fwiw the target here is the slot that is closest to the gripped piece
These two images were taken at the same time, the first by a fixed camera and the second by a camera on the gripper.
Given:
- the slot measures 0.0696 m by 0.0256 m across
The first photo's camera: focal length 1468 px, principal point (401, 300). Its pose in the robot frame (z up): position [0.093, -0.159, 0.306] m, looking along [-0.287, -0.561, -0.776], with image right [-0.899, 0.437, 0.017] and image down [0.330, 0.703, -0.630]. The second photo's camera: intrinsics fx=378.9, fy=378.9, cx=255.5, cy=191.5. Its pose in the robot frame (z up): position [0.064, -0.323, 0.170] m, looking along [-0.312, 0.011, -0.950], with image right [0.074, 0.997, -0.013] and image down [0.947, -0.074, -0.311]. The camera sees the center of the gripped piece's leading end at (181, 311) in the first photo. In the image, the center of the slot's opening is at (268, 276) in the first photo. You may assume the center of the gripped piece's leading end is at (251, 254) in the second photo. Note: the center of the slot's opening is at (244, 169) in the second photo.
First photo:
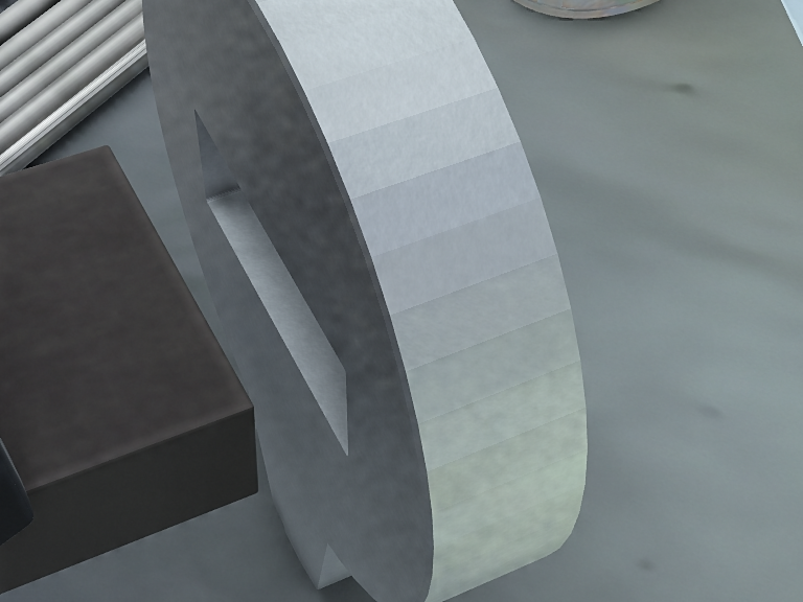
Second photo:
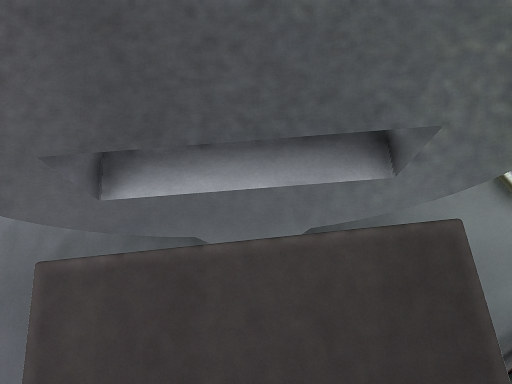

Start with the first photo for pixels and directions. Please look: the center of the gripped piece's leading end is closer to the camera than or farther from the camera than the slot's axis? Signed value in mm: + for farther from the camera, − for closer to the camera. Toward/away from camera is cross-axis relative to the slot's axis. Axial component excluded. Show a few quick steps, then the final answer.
The first photo: leading end at (181, 311), slot at (268, 276)
The second photo: leading end at (251, 254), slot at (244, 169)
Let g be the gap along the axis, d the offset away from the first photo's camera, and s the offset downward in the first photo
s ≈ 0.7 mm
In the first photo it looks 16.9 mm out along the axis: 0.98 g + 0.21 d = 16.9
In the second photo it looks 0.3 mm across the axis (right is positive): -0.61 d + 0.79 s = 0.3
Solving: g = 17.2 mm, d = 0.4 mm
Answer: +0.4

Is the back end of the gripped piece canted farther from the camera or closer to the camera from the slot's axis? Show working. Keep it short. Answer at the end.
If it were straight, the gripped piece would be seen about 81° from end-on
It's seen about 79° from end-on
Its back end leans 81 - 79 = 2° closer to the camera, so its leading end points farther from the camera
Answer: Closer

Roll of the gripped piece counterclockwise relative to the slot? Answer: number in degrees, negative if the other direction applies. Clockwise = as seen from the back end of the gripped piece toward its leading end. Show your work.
Across its leading end, its midline runs from (115, 190) to (258, 451)
Matched to the slot, that would run from (115, 188) to (258, 453)
So it's rolled about 1° counterclockwise
Answer: +1
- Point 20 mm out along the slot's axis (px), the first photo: (165, 312)
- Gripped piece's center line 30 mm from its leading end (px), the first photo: (19, 366)
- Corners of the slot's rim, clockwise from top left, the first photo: (194, 107), (345, 371), (348, 458), (206, 200)
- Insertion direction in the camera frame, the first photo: [0.90, -0.33, 0.29]
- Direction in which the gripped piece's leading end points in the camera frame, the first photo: [0.89, -0.32, 0.33]
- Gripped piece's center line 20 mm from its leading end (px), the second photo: (262, 369)
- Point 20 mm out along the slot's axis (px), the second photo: (250, 268)
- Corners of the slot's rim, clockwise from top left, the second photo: (36, 157), (443, 125), (395, 177), (99, 200)
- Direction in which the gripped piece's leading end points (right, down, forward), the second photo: [-0.09, -0.93, 0.35]
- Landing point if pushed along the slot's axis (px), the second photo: (245, 170)
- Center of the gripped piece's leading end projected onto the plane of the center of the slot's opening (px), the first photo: (269, 280)
